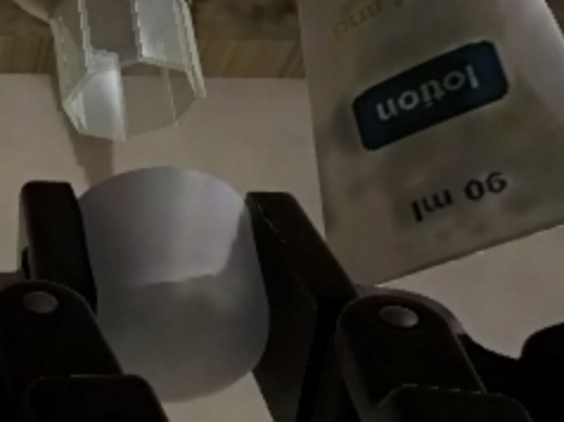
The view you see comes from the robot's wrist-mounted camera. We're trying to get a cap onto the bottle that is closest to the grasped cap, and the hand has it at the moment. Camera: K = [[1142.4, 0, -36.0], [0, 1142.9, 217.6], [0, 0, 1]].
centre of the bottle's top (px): (133, 101)
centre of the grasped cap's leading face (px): (154, 236)
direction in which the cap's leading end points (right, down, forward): [0.01, -0.70, 0.71]
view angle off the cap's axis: 46°
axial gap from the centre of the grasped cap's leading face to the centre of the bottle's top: 26 mm
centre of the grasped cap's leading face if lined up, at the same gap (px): (154, 241)
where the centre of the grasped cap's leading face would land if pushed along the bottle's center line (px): (133, 95)
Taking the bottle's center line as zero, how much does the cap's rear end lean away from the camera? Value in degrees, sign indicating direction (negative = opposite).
-15
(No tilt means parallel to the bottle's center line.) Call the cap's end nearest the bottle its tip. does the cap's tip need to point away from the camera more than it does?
no
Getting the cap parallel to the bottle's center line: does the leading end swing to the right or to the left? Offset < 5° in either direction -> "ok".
ok
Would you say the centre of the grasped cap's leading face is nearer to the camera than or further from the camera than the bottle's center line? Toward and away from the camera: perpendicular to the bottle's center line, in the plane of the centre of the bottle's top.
nearer
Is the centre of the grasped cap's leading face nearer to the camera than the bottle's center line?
yes
